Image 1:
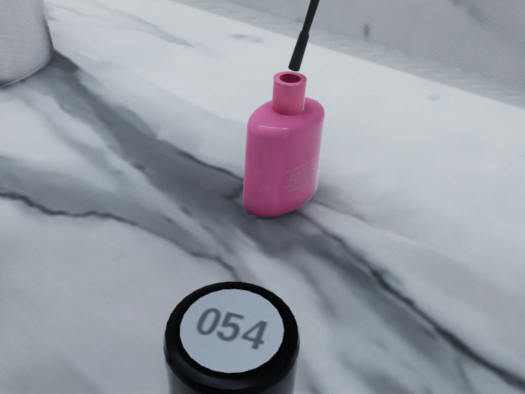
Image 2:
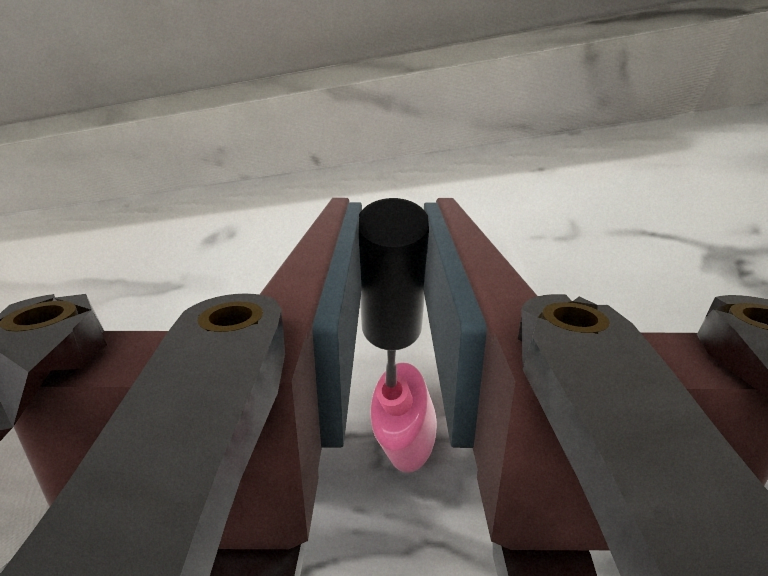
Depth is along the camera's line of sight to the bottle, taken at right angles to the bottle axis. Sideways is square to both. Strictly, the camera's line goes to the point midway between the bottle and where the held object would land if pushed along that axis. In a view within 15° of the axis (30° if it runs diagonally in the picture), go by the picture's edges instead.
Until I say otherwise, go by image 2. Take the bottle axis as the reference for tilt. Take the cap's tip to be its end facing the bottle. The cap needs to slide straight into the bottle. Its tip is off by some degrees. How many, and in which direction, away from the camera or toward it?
2 degrees, toward the camera.

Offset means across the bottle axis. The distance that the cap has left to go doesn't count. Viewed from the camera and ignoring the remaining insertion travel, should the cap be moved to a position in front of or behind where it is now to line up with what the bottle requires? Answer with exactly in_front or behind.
in_front

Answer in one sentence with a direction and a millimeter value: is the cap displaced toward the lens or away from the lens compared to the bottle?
It is displaced 1.3 mm away from the lens.

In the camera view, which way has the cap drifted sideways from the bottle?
To the right

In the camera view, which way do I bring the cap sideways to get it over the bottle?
To the left

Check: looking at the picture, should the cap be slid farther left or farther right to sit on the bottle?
Farther left

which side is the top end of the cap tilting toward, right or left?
right

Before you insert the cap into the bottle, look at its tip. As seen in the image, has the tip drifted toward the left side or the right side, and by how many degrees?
The left side, 12 degrees
